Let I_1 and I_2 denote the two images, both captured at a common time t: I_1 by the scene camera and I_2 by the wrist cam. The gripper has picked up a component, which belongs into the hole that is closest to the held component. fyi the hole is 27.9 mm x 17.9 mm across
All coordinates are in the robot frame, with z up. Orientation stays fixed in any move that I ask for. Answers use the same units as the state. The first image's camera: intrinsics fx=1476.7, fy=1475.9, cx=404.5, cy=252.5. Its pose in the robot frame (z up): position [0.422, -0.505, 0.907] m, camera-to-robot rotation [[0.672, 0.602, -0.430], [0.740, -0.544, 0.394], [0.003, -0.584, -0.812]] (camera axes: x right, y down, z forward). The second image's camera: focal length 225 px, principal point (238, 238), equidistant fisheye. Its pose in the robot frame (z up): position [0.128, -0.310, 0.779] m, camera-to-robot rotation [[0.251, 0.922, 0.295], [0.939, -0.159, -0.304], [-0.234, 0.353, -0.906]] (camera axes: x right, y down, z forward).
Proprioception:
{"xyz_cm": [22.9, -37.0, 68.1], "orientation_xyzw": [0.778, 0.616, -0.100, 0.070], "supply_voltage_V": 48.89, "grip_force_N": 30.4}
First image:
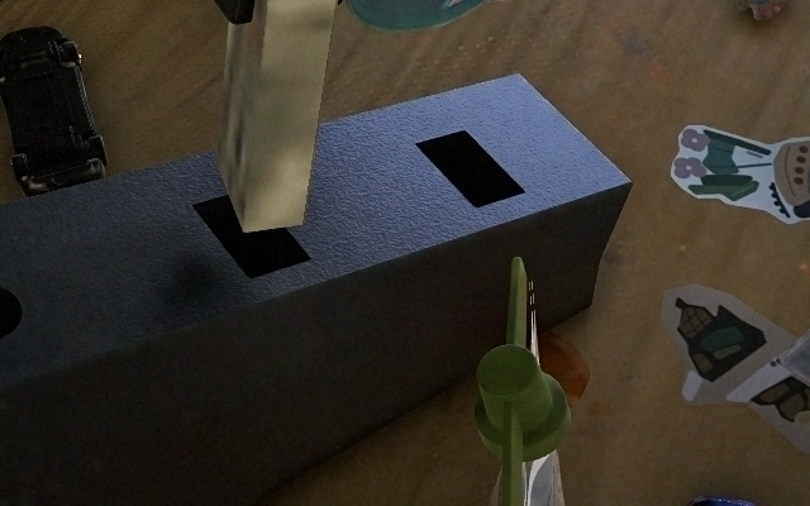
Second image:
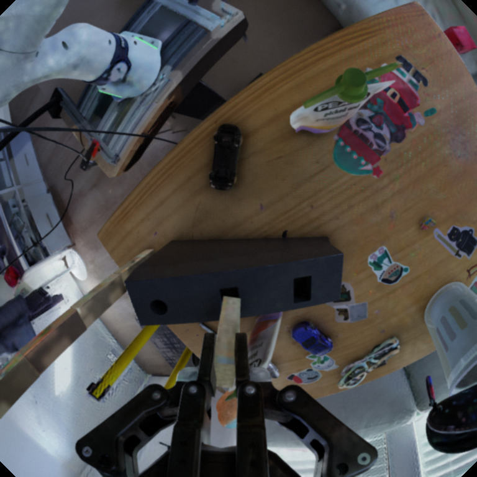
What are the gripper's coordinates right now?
[22.9, -37.0, 68.1]
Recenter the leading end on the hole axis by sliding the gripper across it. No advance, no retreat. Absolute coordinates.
[22.9, -37.0, 68.1]
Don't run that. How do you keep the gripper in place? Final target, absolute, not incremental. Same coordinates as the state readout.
[22.9, -37.0, 68.1]
